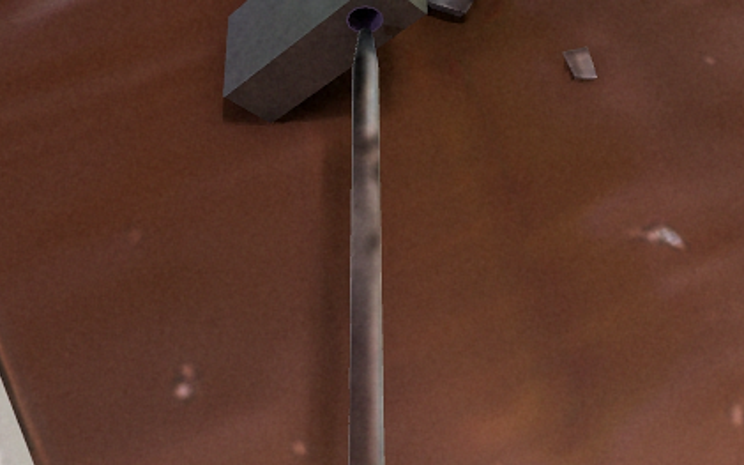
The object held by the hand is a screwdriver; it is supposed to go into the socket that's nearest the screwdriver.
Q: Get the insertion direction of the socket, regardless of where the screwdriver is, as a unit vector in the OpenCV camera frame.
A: [-0.02, -0.88, 0.47]
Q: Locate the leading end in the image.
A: (365, 32)
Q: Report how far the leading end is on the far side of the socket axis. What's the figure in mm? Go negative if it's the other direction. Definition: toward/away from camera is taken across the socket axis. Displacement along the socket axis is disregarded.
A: 0
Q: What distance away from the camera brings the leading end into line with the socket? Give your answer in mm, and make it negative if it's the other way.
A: 0
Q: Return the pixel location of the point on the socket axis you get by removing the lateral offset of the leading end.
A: (365, 31)
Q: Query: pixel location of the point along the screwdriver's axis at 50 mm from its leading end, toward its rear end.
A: (371, 195)
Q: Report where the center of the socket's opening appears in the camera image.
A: (364, 19)
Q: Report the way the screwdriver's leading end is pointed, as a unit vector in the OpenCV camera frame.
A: [-0.02, -0.84, 0.55]
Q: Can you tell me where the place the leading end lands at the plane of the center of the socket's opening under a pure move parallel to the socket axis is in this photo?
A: (365, 21)
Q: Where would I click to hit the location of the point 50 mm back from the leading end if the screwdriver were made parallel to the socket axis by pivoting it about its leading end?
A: (370, 207)
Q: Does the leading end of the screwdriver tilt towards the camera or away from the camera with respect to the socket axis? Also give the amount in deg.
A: away, 5°
